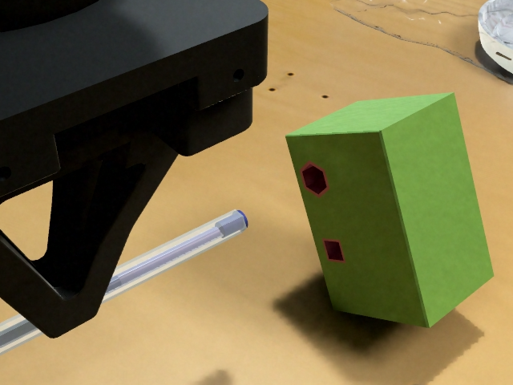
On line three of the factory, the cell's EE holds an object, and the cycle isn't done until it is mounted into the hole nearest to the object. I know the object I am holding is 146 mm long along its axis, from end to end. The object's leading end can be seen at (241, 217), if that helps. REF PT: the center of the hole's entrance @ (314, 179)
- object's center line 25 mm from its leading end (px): (177, 249)
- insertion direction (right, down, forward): [0.72, -0.37, 0.59]
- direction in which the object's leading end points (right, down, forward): [0.77, -0.37, 0.52]
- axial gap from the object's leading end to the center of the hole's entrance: 36 mm
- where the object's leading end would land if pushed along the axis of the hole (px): (318, 177)
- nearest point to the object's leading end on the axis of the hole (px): (238, 219)
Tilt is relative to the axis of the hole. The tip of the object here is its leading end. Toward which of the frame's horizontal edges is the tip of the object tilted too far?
Toward the bottom edge
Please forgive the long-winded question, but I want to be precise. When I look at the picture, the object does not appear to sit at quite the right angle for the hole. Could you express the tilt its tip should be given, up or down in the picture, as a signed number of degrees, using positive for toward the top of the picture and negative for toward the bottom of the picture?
+2°
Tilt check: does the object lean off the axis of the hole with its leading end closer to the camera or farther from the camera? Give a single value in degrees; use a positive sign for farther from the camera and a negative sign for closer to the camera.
-4
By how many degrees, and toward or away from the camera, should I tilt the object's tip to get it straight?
4 degrees, away from the camera.
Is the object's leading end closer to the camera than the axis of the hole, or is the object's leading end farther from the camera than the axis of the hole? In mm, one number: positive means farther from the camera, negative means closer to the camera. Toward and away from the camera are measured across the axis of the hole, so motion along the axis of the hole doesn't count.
-2
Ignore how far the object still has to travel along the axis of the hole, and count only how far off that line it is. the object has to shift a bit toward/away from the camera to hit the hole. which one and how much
away, 2 mm
